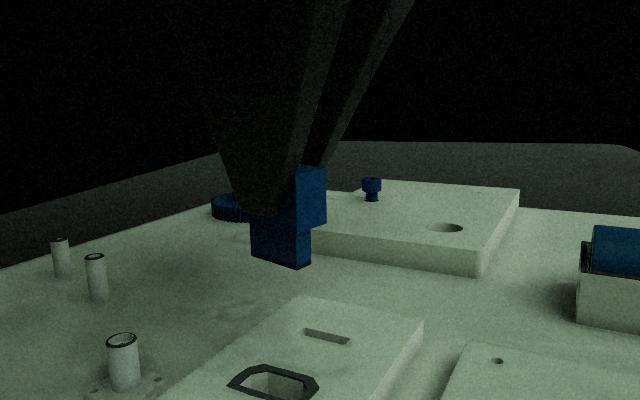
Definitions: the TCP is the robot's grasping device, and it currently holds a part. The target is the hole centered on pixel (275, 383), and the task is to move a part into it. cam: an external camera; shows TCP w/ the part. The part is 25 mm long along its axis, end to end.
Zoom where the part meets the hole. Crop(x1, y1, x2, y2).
crop(150, 110, 440, 400)
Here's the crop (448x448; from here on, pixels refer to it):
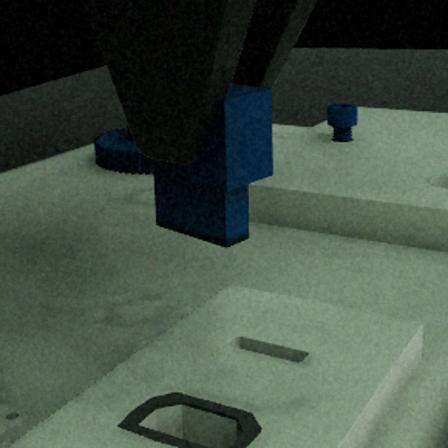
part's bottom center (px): (207, 229)
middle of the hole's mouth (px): (193, 422)
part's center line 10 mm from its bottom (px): (205, 174)
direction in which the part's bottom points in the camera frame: [0.02, 0.97, 0.24]
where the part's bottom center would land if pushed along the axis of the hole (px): (213, 390)
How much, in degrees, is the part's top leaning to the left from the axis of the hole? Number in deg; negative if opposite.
0.0
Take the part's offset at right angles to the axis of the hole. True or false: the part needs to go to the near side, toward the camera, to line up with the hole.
True
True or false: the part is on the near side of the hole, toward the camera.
False
